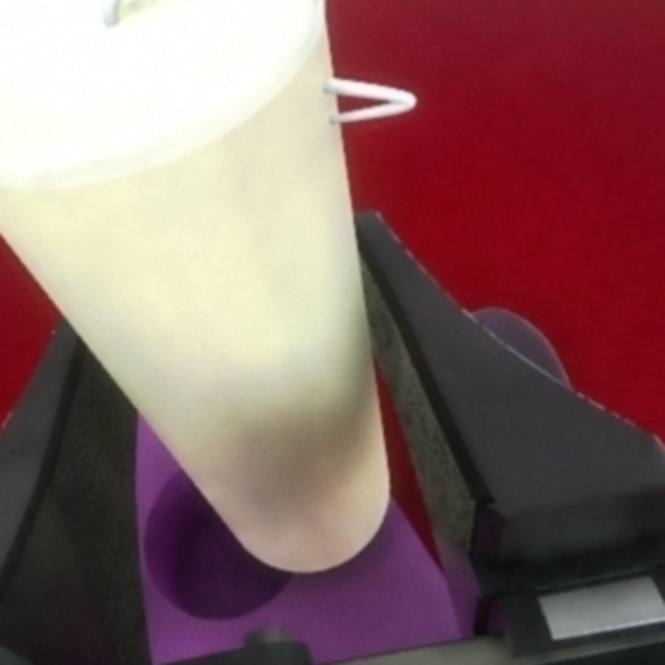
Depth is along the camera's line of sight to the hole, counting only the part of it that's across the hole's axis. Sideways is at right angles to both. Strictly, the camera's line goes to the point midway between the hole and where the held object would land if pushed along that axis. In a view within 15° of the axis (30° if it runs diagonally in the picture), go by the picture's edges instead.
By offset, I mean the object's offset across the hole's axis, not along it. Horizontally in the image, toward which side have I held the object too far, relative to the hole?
The right.

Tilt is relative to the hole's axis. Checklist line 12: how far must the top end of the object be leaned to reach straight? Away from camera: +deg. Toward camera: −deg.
3°
